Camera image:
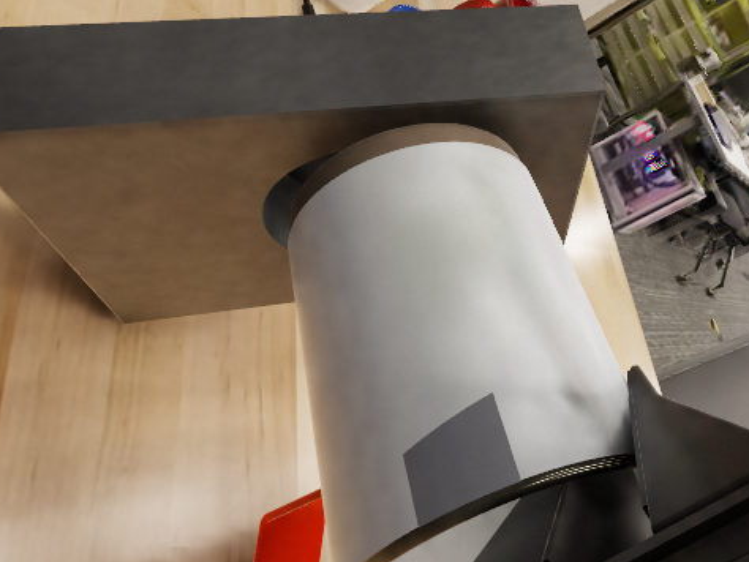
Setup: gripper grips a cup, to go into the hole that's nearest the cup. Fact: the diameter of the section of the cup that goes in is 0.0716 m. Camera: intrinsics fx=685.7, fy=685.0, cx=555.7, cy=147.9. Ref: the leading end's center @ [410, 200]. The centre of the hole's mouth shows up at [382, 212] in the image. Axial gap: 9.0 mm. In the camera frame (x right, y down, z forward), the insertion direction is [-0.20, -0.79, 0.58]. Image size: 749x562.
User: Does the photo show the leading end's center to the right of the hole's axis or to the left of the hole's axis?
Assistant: right
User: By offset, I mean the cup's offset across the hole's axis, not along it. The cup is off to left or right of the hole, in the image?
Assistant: Right
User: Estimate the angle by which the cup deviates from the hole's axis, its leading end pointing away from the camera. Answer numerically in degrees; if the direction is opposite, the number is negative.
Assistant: 5
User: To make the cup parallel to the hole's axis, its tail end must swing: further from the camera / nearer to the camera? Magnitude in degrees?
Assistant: further, 5°
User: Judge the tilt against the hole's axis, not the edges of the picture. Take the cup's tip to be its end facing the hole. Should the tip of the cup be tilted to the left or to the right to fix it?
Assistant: The tip should be tilted to the right.
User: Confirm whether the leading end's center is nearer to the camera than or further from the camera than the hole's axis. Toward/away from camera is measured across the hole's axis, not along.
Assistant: nearer
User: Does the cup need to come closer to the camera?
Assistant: No.
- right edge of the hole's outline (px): [492, 202]
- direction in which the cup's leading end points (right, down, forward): [-0.36, -0.72, 0.60]
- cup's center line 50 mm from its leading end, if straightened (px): [425, 362]
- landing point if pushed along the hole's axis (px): [408, 175]
